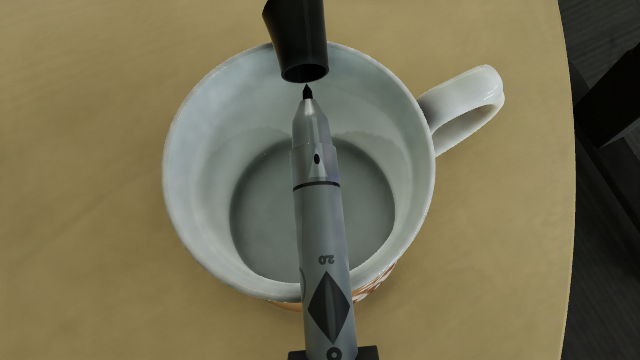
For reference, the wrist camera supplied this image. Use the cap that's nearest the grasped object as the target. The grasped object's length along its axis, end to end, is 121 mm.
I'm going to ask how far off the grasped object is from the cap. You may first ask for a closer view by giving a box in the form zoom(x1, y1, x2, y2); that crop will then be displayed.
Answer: zoom(250, 50, 380, 180)
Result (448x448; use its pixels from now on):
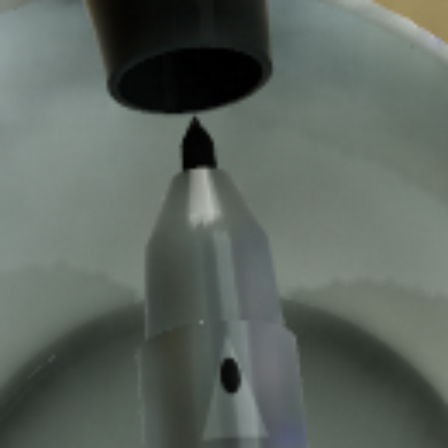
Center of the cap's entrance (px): (190, 79)
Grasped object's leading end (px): (194, 114)
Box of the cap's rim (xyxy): [118, 46, 262, 110]
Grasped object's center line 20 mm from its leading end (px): (212, 307)
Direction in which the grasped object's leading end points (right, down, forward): [-0.09, -0.95, 0.28]
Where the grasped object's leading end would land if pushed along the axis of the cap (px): (191, 87)
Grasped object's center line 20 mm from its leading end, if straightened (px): (216, 309)
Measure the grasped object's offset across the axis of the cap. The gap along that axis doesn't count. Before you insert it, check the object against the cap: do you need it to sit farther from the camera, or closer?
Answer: Closer
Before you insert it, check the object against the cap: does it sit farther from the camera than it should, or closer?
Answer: Farther
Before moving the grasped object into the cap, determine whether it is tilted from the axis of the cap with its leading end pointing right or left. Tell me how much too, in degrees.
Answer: 1 degree right
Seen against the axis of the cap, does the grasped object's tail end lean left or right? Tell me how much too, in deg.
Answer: 1 degree left
